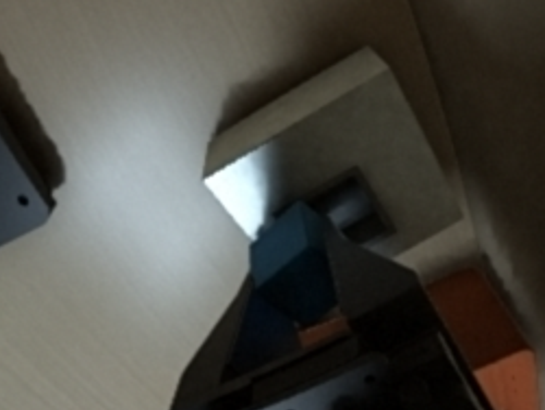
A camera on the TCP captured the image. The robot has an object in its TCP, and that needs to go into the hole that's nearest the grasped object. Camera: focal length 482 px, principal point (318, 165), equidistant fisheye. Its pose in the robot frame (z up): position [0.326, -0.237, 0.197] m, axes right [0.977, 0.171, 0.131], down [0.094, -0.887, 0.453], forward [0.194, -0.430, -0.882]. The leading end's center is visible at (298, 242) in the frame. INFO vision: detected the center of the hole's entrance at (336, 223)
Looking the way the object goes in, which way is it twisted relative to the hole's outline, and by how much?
Counterclockwise, 14°
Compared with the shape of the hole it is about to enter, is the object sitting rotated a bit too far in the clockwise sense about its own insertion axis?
No
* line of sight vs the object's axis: 37°
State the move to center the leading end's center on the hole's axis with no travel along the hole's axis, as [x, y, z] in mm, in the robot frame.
[14.8, 8.6, 0.0]
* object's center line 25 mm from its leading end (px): (305, 282)
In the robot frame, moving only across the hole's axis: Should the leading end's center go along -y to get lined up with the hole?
no
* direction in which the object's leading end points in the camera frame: [-0.14, -0.46, 0.87]
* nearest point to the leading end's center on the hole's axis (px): (337, 227)
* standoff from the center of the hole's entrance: 3.0 mm
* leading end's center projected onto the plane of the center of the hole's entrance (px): (298, 237)
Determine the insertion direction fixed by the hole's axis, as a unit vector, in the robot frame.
[0.00, 0.00, -1.00]
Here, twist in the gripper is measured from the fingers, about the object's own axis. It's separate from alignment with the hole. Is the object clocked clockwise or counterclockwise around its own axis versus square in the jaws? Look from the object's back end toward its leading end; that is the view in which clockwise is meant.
counterclockwise
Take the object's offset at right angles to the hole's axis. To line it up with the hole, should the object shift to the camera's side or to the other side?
the camera's side
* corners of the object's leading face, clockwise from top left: (247, 244), (299, 198), (349, 238), (298, 280)
